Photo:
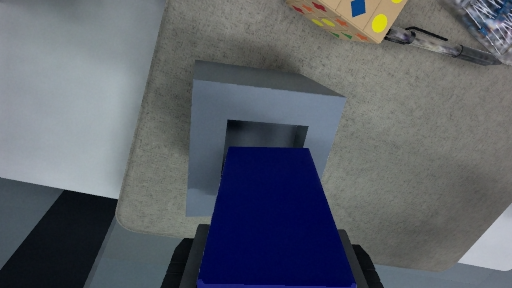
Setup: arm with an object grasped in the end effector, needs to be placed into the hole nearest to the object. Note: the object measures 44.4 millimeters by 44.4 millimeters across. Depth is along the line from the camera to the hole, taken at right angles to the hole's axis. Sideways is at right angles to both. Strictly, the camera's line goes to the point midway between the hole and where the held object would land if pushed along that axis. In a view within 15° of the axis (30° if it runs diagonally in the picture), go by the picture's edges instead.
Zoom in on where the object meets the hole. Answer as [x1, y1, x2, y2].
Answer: [140, 38, 390, 288]
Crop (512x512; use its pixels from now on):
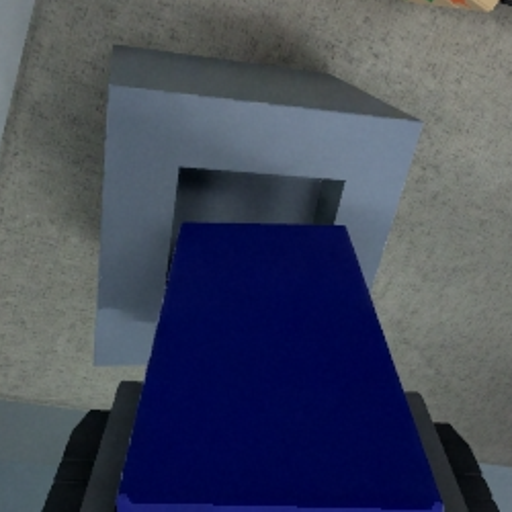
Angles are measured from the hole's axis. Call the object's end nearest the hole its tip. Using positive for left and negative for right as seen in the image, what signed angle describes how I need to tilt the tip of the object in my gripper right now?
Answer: 12°
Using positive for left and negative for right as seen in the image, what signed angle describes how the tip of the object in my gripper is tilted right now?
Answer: -12°
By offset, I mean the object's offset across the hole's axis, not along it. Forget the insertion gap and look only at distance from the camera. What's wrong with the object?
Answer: Too far from the camera.
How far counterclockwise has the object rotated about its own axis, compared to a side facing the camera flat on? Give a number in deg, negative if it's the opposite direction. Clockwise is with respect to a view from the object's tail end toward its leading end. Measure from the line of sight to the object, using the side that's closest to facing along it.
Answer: -4
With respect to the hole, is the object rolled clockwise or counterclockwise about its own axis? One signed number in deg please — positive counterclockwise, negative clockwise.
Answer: +9
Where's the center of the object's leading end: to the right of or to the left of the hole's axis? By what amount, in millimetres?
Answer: left, 2.2 mm
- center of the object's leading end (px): (260,289)
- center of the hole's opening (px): (251,249)
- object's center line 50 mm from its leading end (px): (266,439)
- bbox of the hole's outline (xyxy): [160, 165, 346, 318]
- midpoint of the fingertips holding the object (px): (267,436)
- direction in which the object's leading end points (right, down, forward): [0.02, -0.47, 0.88]
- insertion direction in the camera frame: [-0.20, -0.43, 0.88]
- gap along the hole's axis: 12.2 mm
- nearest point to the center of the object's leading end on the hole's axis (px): (261,271)
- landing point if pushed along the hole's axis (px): (251,267)
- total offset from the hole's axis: 6.3 mm
